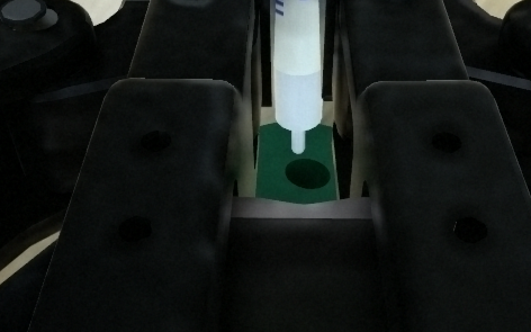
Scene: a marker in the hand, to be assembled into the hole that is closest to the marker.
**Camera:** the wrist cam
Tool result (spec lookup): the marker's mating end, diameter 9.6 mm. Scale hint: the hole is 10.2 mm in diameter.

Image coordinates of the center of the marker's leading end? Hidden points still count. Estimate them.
(298, 152)
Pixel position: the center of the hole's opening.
(307, 173)
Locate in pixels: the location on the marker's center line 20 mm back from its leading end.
(298, 79)
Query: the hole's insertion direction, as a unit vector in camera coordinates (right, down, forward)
[-0.13, 0.81, 0.58]
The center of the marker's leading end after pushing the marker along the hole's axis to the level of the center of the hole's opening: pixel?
(294, 177)
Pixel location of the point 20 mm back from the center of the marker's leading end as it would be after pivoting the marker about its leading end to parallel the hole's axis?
(311, 74)
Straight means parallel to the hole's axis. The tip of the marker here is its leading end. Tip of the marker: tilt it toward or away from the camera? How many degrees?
Toward, 6°
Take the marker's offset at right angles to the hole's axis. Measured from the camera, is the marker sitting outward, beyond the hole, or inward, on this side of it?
Inward
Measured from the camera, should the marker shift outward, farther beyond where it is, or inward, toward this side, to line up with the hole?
Outward
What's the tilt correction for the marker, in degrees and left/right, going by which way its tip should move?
7° left
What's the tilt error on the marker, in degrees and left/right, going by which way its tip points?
7° right
